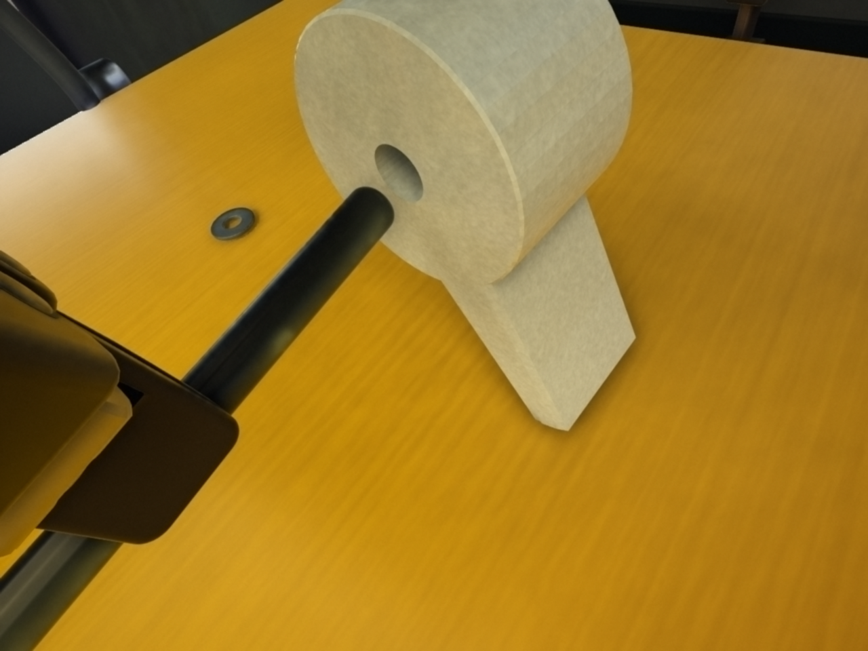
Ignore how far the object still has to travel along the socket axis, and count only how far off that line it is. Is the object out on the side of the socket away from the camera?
Yes
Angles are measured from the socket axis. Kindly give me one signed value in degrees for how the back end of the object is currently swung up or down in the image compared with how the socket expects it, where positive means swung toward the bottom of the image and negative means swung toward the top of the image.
+8°
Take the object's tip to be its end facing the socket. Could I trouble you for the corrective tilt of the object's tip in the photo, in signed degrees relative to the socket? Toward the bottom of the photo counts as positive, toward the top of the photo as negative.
+8°
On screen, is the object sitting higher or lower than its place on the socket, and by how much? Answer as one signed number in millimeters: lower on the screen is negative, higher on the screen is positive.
-1.5 mm
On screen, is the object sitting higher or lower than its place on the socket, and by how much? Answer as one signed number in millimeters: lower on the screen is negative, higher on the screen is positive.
-1.5 mm
